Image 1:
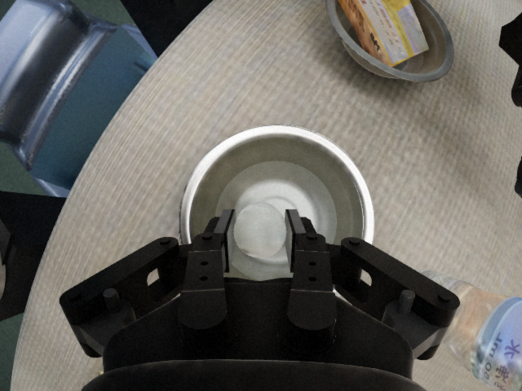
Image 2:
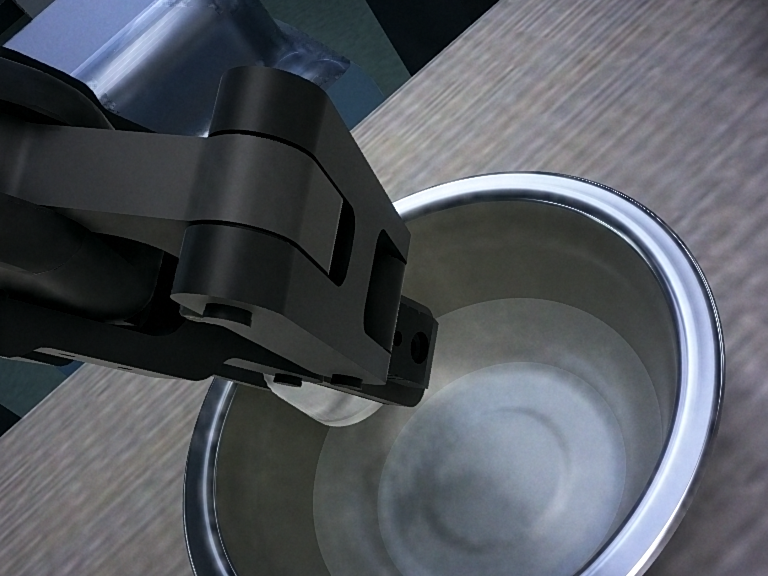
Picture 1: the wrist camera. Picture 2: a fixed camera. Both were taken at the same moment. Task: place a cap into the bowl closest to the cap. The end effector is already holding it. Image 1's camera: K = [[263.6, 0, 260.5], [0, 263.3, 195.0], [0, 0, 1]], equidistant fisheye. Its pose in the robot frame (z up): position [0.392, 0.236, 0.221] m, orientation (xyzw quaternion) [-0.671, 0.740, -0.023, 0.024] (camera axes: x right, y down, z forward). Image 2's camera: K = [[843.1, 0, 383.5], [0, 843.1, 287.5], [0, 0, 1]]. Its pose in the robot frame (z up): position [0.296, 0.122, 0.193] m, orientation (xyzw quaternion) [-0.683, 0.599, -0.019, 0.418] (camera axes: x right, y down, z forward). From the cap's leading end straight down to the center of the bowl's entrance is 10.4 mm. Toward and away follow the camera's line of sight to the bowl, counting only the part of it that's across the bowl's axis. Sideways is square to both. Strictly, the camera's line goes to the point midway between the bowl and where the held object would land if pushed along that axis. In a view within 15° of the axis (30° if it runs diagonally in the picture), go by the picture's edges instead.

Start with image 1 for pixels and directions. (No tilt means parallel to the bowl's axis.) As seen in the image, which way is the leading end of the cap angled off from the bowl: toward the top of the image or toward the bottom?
top

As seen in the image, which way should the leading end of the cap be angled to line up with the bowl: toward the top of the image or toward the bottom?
bottom

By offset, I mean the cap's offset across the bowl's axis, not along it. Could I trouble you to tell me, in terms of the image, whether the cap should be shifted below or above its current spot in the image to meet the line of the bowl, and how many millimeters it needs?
Above, 1.0 mm

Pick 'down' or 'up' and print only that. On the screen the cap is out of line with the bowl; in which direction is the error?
down
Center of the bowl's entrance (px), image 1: [278, 224]
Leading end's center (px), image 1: [260, 226]
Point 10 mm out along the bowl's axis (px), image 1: [280, 224]
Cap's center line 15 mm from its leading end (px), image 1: [259, 232]
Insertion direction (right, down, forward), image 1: [0.00, 0.07, 1.00]
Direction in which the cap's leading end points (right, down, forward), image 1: [0.02, -0.11, 0.99]
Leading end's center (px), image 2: [351, 363]
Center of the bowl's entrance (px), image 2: [416, 386]
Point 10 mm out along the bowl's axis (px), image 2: [396, 363]
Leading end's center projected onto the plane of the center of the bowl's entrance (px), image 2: [373, 386]
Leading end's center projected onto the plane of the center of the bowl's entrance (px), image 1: [260, 225]
